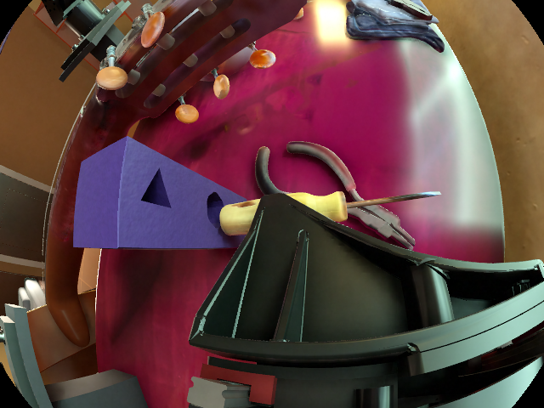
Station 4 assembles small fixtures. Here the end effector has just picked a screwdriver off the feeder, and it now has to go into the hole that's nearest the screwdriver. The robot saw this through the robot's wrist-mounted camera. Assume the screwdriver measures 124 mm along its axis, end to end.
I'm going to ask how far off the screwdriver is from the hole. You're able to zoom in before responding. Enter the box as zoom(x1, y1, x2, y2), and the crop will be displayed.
zoom(180, 110, 380, 310)
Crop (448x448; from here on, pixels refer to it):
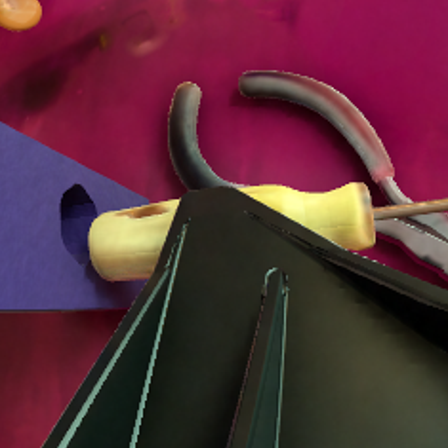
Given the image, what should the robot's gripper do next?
Move the screwdriver 7 mm up in the image and 4 mm toward the camera. Then guide it straight in.
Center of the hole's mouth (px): (80, 224)
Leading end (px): (102, 247)
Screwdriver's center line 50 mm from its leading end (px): (299, 224)
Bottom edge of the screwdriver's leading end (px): (106, 280)
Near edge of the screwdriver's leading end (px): (86, 250)
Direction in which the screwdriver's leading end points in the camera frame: [-0.97, 0.13, 0.23]
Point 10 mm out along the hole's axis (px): (115, 219)
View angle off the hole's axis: 61°
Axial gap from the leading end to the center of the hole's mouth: 3 mm
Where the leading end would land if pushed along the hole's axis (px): (90, 248)
